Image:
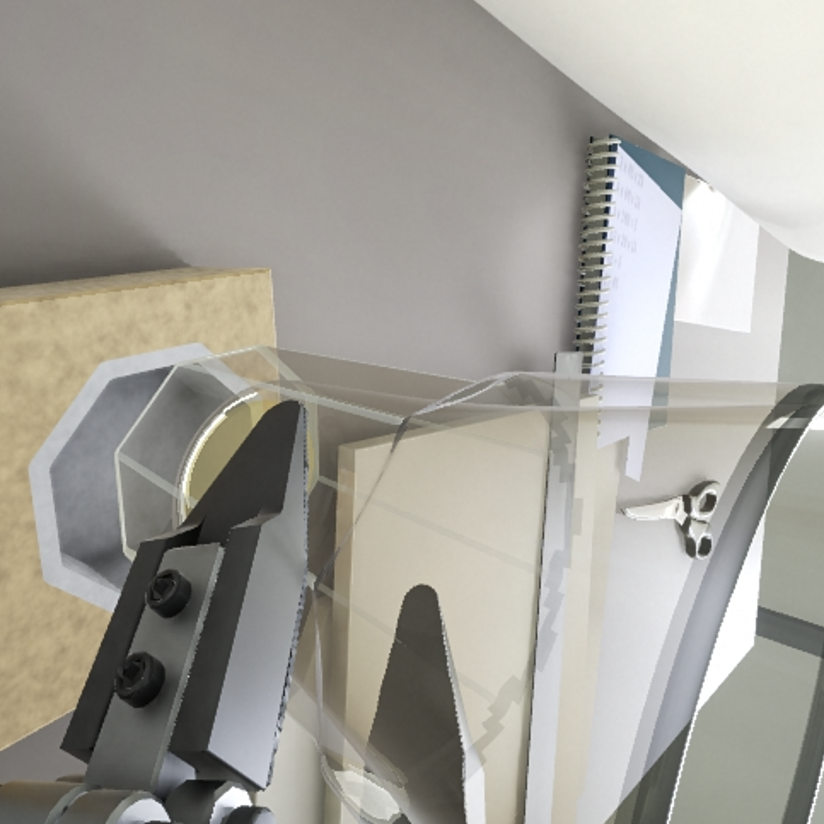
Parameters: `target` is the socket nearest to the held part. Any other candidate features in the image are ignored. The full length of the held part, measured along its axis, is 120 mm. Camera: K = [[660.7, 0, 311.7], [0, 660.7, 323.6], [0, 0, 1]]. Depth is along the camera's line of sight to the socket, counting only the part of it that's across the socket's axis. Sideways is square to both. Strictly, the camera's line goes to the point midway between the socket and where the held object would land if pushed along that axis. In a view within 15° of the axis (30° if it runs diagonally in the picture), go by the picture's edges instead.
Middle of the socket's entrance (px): [166, 478]
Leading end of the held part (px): [224, 464]
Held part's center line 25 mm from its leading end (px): [286, 495]
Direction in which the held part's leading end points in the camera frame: [-0.67, -0.13, 0.74]
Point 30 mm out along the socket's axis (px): [229, 507]

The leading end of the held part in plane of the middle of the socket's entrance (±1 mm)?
No
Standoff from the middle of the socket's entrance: 24.5 mm
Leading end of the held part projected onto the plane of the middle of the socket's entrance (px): [173, 445]

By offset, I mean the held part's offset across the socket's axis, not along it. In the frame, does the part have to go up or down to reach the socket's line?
It has to go down in the frame.

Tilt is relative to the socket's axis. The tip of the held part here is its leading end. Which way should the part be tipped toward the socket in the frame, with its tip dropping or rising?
dropping

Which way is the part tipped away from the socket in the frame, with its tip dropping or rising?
rising
